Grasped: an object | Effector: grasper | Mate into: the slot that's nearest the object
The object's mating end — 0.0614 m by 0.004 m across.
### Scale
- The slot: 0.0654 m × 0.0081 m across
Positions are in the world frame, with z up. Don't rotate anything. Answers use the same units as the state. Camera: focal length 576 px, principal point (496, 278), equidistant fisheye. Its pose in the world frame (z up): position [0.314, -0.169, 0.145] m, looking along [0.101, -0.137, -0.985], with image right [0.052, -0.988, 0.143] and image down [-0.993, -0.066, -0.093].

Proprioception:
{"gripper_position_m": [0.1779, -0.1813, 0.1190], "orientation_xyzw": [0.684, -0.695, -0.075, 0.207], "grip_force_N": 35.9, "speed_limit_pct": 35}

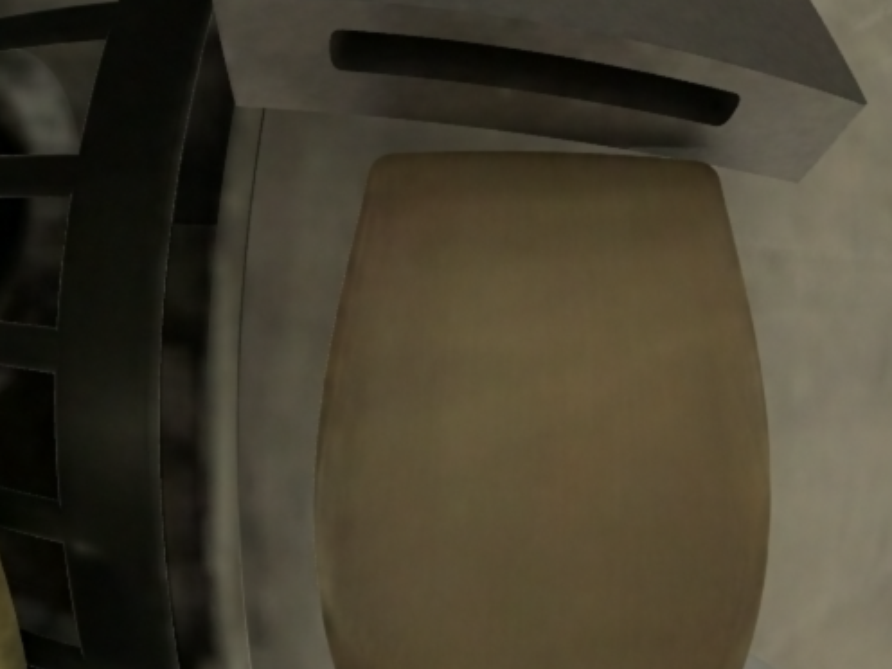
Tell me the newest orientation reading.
[0.684, -0.695, -0.075, 0.207]
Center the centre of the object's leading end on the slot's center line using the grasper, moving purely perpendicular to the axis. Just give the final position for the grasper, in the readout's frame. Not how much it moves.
[0.1841, -0.1777, 0.1332]
